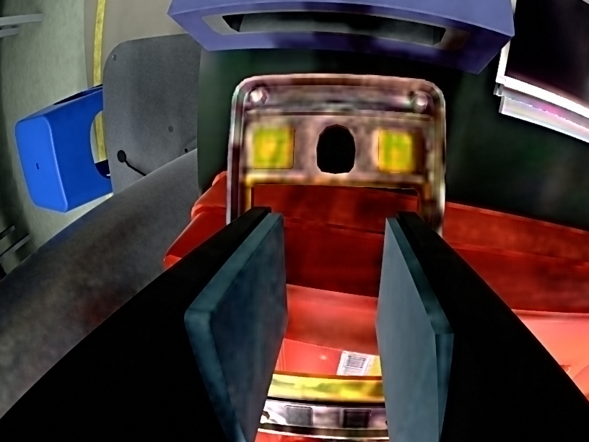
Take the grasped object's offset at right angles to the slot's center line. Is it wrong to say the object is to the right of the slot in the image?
No
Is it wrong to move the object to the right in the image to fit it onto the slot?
Yes
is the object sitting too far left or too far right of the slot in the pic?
too far right
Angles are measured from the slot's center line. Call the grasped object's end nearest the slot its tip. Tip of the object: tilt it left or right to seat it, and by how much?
Right by 6°
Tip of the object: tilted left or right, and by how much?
Left by 6°
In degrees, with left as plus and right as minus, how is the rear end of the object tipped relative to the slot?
-6°
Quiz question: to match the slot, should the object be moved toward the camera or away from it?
Toward it
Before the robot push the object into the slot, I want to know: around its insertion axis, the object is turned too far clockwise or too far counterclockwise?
Too far clockwise
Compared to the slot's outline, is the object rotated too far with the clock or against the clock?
with
